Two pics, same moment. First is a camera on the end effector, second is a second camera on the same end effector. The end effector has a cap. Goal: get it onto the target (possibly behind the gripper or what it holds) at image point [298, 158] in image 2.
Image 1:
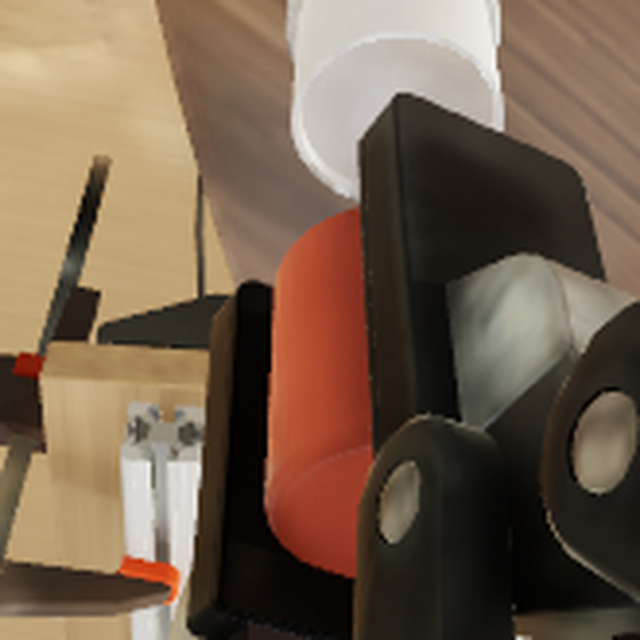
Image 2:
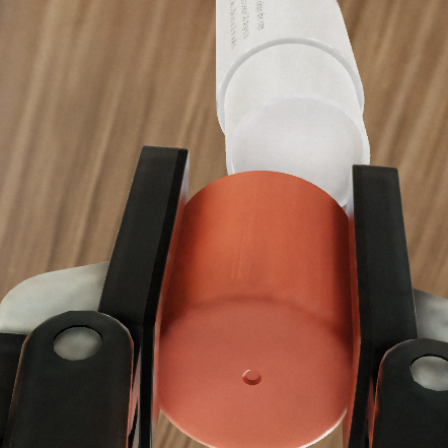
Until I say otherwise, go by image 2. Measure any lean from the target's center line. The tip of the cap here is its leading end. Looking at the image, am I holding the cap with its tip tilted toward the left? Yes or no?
No
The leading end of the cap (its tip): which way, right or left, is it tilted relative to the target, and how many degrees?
Right, 6°
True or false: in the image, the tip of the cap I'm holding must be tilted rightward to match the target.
False
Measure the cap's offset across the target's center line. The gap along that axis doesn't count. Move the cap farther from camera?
No
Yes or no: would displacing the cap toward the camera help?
Yes
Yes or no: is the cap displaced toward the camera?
No
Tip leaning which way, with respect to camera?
Toward the camera.
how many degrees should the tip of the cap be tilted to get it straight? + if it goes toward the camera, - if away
-2°
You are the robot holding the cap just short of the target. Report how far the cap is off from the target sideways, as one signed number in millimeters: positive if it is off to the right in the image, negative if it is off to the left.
-6.6 mm
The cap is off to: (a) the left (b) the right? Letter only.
a
